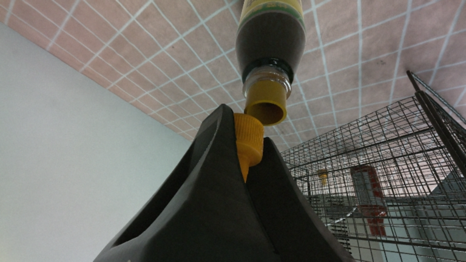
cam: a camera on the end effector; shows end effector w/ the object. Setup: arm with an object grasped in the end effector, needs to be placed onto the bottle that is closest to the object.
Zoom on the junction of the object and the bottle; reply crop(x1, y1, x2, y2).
crop(170, 40, 300, 170)
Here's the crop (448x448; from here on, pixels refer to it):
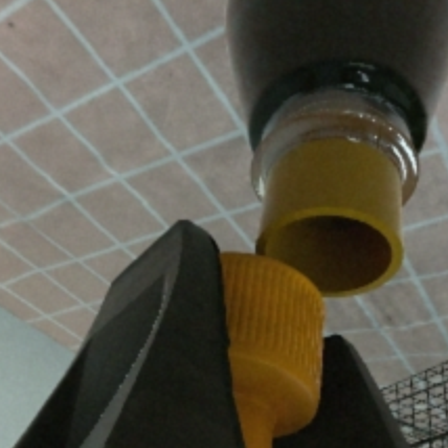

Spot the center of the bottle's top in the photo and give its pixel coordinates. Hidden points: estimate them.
(327, 257)

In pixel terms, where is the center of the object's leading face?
(239, 308)

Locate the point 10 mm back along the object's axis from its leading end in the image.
(233, 354)

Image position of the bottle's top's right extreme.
(402, 264)

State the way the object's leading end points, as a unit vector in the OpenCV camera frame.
[0.13, -0.79, 0.60]

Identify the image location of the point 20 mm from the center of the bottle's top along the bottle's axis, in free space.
(321, 359)

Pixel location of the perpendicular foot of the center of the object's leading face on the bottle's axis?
(325, 287)

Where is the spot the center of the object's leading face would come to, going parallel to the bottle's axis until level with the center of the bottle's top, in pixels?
(244, 280)

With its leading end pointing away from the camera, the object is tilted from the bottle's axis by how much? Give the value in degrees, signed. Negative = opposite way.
6

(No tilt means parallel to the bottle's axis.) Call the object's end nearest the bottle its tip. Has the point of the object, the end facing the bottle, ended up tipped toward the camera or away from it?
Away from it

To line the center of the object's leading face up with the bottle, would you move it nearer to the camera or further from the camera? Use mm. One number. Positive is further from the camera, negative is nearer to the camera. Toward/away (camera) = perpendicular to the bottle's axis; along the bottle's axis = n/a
-9.5

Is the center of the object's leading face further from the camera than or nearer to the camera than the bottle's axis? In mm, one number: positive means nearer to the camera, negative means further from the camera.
-9.5

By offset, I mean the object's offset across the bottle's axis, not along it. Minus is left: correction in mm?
14.5 mm

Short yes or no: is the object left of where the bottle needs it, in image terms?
Yes
